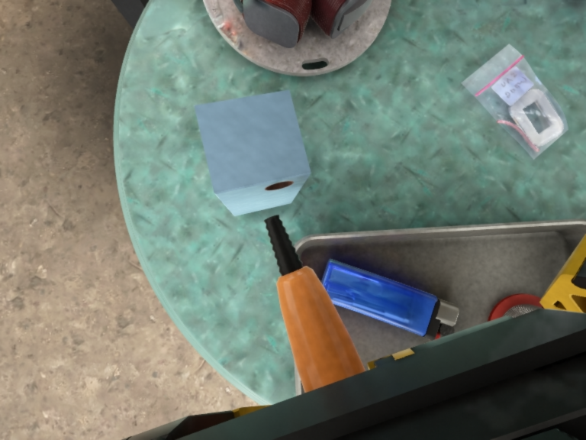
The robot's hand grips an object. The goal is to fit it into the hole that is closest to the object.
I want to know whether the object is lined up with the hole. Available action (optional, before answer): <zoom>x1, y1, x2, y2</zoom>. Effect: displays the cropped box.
<zoom>180, 140, 350, 310</zoom>
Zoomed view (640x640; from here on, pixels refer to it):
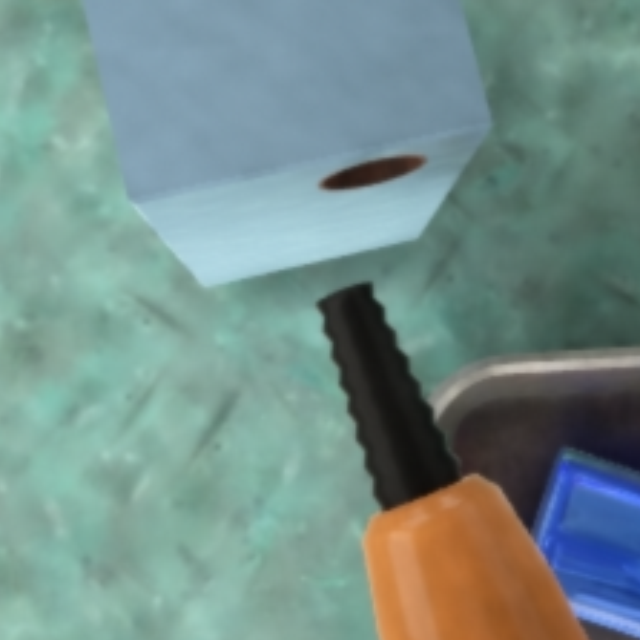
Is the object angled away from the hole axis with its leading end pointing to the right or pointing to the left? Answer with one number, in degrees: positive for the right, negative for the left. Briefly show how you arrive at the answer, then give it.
Leading end at [342, 290]
20 mm back along its center line: [410, 464]
If it were straight, that would be at [386, 471]
The difference has a component of 24.8 px to the right
At about 9.45 px/mm, that's 24.8 / 9.45 = 2.6 mm
Its back end leans asin(2.6 / 20) = 7° that way, so its leading end points to the left
=> -7
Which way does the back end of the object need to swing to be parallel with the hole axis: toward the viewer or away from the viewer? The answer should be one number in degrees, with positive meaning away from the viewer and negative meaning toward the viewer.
5
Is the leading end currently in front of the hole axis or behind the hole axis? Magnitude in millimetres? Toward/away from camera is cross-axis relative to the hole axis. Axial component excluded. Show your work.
Leading end at [342, 290], hole at [372, 173]
Gap along the axis ≈ 12.2 mm
Pushed straight in, it lands at [316, 182]
Its miss has a component of 4.2 px toward the viewer
Scale that way ≈ 1.98 px/mm
Offset = 4.2 / 1.98 = 2.1 mm
=> 2.1 mm in front
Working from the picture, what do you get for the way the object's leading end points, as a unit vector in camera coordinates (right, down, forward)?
[-0.37, -0.92, 0.15]
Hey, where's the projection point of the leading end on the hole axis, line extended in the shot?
[398, 278]
